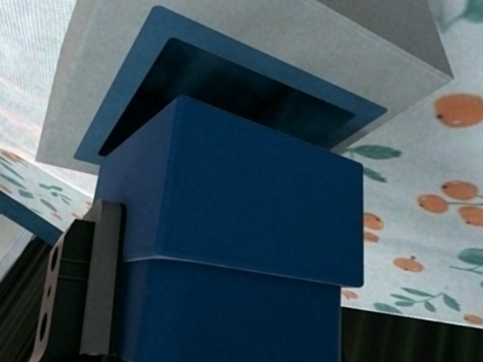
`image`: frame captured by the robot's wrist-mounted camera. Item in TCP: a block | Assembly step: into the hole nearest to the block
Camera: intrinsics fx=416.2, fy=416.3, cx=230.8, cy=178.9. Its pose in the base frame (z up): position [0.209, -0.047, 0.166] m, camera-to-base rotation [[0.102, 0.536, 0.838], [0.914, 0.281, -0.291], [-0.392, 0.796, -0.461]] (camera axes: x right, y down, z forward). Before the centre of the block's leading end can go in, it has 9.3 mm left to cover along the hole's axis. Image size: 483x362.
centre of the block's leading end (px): (223, 160)
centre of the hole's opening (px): (218, 136)
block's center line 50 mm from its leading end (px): (206, 321)
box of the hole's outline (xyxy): [96, 35, 357, 192]
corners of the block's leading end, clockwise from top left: (100, 159), (180, 91), (365, 162), (246, 198)
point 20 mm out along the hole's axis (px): (219, 189)
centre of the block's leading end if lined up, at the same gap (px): (219, 159)
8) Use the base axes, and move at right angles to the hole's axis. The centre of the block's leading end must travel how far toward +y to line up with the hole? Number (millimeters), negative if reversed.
-1.1
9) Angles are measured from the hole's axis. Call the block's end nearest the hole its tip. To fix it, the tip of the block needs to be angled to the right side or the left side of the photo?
It needs to be angled to the left side.
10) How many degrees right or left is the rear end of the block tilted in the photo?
6° left.
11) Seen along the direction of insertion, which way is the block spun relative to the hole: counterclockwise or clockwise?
It's spun clockwise.
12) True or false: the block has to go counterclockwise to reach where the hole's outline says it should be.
True.
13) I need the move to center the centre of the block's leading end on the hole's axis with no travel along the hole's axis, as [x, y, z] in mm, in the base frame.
[-0.8, -1.1, 0.6]
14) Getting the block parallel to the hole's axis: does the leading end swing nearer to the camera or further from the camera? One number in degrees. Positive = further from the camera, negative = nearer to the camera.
10
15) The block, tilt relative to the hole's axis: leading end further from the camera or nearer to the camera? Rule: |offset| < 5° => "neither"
nearer
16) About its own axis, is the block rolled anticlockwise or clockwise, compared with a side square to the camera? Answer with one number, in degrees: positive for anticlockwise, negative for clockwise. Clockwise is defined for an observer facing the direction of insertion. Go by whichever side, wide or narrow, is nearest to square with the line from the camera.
-30
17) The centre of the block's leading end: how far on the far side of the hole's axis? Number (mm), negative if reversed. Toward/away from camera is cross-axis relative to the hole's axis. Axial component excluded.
0.7
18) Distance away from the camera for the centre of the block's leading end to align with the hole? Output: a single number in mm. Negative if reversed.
-0.7
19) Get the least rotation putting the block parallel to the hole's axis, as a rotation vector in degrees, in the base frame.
[-7, -8, 4]
